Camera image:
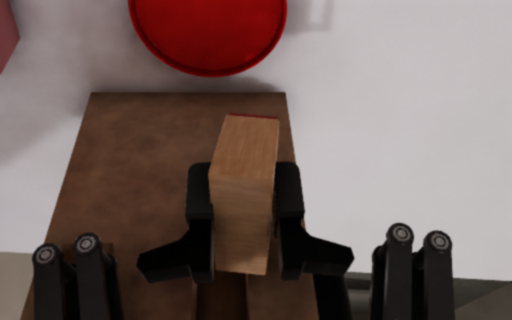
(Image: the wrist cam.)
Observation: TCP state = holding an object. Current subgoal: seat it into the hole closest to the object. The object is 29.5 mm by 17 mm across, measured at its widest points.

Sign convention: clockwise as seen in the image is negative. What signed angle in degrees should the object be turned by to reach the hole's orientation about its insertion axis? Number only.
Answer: 9.8
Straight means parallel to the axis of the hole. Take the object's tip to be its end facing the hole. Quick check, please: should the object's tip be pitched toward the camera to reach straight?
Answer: No
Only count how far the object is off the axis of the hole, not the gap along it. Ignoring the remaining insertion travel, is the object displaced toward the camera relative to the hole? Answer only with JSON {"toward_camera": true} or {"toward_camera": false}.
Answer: {"toward_camera": false}
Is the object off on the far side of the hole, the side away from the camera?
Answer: Yes
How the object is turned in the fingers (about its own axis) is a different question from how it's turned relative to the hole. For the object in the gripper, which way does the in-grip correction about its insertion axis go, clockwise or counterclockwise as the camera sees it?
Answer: counterclockwise
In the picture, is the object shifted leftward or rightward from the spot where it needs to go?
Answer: It's shifted rightward.
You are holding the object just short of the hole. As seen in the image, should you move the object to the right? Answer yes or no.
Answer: No
